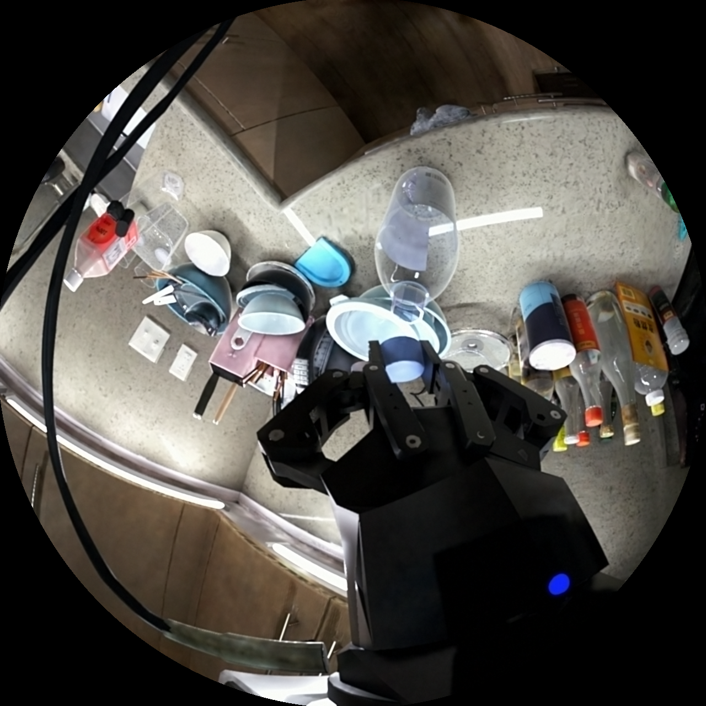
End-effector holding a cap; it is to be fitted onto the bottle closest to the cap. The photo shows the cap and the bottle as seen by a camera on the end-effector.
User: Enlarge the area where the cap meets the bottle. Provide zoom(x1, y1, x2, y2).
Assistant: zoom(350, 290, 460, 400)
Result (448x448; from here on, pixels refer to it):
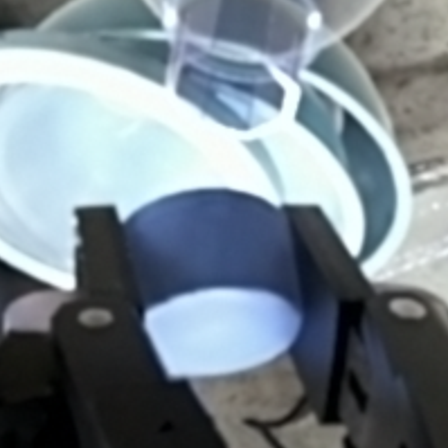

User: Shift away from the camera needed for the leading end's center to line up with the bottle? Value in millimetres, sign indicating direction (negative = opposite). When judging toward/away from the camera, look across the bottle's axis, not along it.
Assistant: -8.1

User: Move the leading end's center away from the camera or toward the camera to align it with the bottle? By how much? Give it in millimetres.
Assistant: 8.1 mm toward

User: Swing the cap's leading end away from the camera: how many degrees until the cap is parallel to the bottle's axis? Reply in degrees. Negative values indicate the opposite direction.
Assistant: -3

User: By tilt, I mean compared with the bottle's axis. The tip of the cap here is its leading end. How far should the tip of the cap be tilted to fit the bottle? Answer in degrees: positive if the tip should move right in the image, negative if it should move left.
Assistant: +16°

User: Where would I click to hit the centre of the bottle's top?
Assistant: (230,94)

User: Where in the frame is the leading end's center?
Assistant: (201,239)

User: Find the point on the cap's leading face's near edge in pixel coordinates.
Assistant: (210,185)

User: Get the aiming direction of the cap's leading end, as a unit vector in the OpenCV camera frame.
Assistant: [0.00, -0.83, 0.56]

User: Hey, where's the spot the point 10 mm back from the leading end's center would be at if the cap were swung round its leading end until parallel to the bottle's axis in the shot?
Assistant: (191,290)

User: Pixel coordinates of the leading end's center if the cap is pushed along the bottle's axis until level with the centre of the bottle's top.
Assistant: (224,122)

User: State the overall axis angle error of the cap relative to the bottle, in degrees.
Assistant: 16
